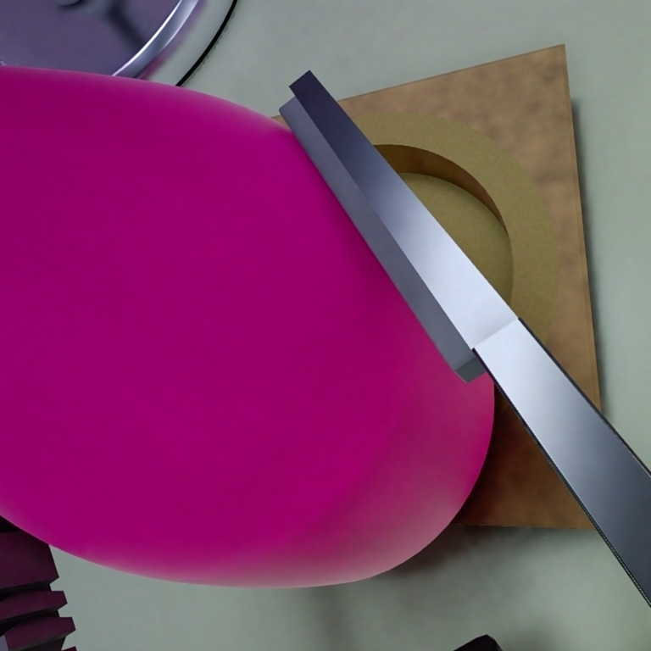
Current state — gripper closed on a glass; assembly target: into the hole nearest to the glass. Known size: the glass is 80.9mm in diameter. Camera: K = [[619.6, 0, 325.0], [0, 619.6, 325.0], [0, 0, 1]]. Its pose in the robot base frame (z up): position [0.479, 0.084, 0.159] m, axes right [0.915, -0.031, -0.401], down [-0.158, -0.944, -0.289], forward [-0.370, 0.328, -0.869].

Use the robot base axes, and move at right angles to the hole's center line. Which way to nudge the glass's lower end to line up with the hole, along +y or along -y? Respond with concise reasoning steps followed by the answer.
Move right ≈ 5.6 mm, along [1.00, -0.03, 0.00]
Move down in the image ≈ -32.1 mm, along [-0.03, -1.00, 0.00]
y: 5.6 × -0.03 + -32.1 × -1.0 = 31.9 mm
Answer: +y

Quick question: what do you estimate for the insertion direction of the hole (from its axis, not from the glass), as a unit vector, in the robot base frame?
[0.00, 0.00, -1.00]

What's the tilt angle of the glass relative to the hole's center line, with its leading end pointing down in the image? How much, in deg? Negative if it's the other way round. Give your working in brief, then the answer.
Leading end at [322, 401]
50 mm back along its center line: [201, 341]
If it were straight, that would be at [203, 348]
The difference has a component of 7.2 px up in the image
At about 5.64 px/mm, that's 7.2 / 5.64 = 1.3 mm
Its tail end leans asin(1.3 / 50) = 1° that way, so its leading end points down in the image
Answer: 1

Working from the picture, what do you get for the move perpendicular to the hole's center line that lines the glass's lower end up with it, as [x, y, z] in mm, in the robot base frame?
[6.6, 31.9, 0.0]

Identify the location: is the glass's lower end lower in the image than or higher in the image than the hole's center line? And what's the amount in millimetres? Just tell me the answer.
32.1 mm lower

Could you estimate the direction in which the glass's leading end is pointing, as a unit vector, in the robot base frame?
[0.01, -0.03, -1.00]
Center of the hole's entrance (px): [351, 283]
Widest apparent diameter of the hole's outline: 315 px
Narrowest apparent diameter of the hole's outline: 272 px
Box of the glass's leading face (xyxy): [183, 247, 494, 583]
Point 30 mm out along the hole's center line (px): [301, 235]
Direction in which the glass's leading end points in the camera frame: [0.41, 0.31, 0.86]
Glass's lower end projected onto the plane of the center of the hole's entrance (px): [332, 406]
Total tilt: 2 deg
